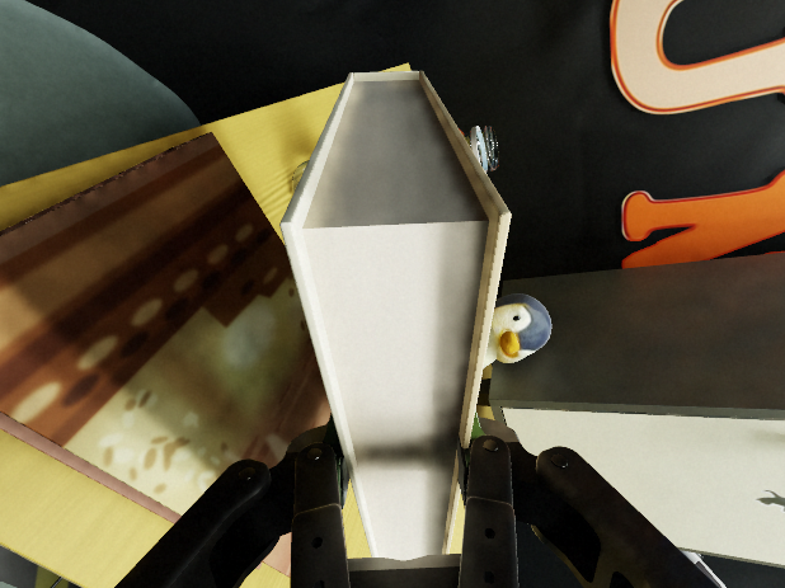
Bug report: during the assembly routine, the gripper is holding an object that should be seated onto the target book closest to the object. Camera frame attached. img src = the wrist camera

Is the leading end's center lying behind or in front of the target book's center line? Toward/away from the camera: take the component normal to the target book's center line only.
in front
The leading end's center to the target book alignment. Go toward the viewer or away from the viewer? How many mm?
8.7 mm away
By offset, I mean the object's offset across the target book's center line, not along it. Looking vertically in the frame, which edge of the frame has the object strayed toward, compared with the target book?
The top edge
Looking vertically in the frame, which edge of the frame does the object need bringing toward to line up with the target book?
The bottom edge
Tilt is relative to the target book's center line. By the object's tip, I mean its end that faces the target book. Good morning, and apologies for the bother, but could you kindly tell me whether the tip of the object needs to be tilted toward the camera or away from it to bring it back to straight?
Away
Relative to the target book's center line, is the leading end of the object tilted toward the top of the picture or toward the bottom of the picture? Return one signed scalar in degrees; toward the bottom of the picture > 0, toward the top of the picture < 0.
2
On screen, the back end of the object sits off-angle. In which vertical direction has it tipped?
Up
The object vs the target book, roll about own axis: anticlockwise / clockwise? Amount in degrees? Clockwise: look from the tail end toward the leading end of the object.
1 degree anticlockwise
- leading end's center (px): (363, 338)
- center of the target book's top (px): (257, 369)
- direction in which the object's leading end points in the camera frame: [-1.00, 0.05, -0.03]
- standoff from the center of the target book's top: 90.1 mm
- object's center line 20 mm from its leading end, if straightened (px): (395, 337)
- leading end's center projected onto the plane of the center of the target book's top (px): (248, 343)
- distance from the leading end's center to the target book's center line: 19.1 mm
